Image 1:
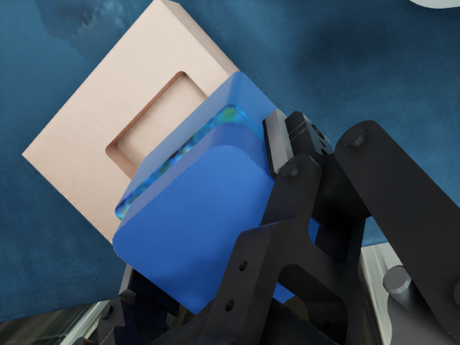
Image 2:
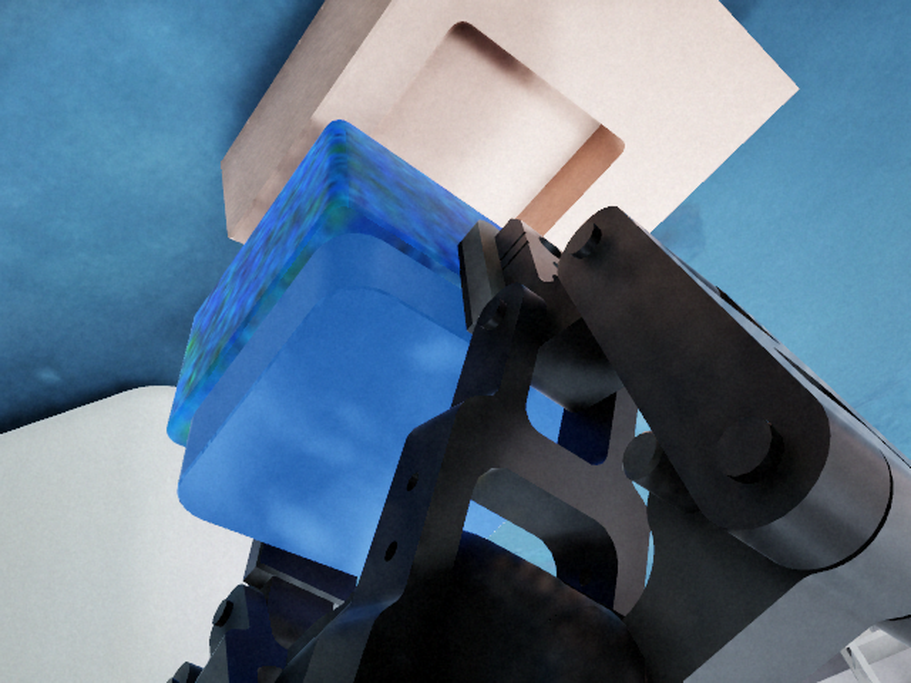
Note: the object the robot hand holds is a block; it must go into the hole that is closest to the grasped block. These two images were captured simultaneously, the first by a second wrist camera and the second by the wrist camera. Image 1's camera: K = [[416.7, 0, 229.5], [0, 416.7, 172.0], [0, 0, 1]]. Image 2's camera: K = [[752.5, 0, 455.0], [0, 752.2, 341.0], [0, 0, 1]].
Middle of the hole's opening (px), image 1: [182, 156]
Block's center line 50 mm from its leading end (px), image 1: [228, 232]
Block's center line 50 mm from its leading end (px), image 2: [385, 425]
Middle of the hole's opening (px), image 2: [472, 181]
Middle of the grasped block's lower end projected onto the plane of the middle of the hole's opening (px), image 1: [245, 151]
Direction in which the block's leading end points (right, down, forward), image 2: [-0.14, -0.58, 0.80]
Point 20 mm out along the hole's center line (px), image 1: [171, 166]
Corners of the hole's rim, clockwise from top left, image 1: [181, 67], [268, 161], [183, 233], [102, 150]
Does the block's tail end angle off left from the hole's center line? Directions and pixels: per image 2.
Yes
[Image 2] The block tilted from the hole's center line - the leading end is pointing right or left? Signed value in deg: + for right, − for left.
4
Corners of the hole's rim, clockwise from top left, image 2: [459, 15], [629, 145], [482, 300], [307, 219]
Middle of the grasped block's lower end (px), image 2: [372, 291]
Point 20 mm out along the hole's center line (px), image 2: [494, 225]
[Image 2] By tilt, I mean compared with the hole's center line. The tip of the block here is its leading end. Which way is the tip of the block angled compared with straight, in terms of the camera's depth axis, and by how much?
Away from the camera, 12°
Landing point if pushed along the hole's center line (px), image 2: [353, 223]
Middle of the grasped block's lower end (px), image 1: [237, 166]
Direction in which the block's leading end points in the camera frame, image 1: [0.08, -0.48, 0.88]
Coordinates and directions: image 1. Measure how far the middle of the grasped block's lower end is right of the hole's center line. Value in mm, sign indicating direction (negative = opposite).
34
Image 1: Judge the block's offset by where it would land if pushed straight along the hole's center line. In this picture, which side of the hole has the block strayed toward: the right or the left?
It has strayed toward the right.
